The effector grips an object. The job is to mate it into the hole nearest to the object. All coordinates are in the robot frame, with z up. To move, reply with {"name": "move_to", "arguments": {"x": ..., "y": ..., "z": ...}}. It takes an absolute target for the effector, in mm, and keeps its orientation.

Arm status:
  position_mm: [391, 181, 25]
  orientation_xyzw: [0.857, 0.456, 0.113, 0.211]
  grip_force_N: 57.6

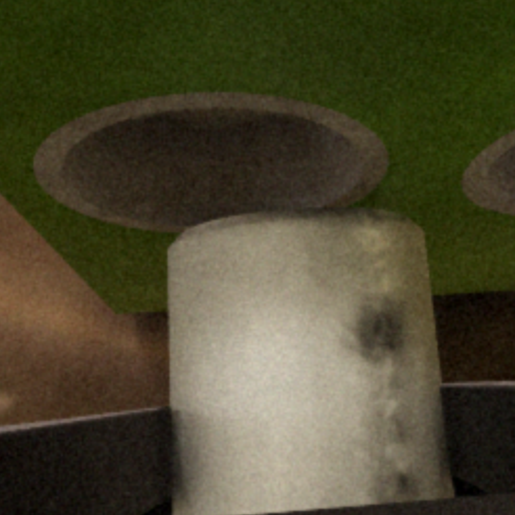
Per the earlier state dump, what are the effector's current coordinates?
[391, 181, 25]
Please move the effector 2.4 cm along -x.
{"name": "move_to", "arguments": {"x": 367, "y": 181, "z": 25}}
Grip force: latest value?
57.6 N
